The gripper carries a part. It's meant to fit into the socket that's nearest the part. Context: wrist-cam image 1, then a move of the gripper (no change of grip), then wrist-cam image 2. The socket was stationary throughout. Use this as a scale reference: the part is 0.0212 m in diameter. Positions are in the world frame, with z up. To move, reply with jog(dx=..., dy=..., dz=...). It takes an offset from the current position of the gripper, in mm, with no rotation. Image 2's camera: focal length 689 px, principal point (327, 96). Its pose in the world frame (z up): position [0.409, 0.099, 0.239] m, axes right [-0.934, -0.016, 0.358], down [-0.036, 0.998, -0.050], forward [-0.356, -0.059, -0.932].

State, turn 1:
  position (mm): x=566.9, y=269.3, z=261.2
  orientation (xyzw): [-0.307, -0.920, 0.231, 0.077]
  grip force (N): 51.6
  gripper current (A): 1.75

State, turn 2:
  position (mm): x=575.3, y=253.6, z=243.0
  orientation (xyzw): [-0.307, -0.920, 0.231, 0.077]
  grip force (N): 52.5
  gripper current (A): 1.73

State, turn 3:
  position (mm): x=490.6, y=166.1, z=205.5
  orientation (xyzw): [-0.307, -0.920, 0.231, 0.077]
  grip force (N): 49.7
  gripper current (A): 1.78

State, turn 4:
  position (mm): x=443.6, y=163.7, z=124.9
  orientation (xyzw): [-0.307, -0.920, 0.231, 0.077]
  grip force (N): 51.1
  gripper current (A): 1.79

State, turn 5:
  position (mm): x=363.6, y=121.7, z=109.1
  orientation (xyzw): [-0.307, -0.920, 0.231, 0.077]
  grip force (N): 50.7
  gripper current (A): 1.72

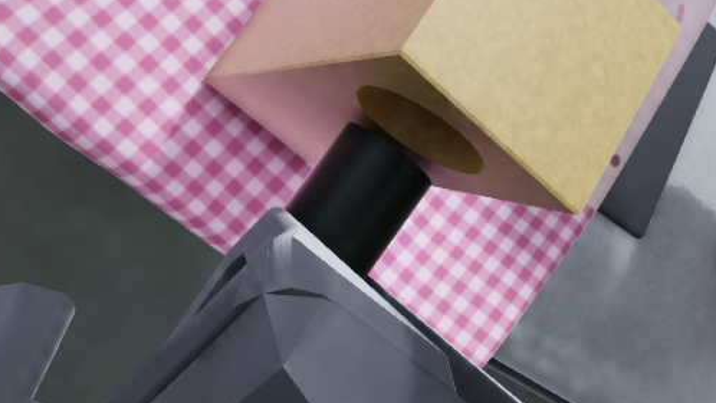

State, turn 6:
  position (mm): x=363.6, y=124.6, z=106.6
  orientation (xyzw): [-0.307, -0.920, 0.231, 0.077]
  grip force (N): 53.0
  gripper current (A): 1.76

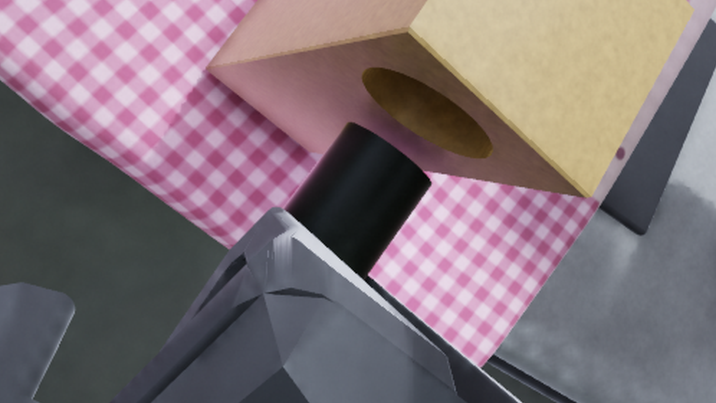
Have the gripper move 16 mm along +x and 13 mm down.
jog(dx=16.0, dy=0.0, dz=-13.0)
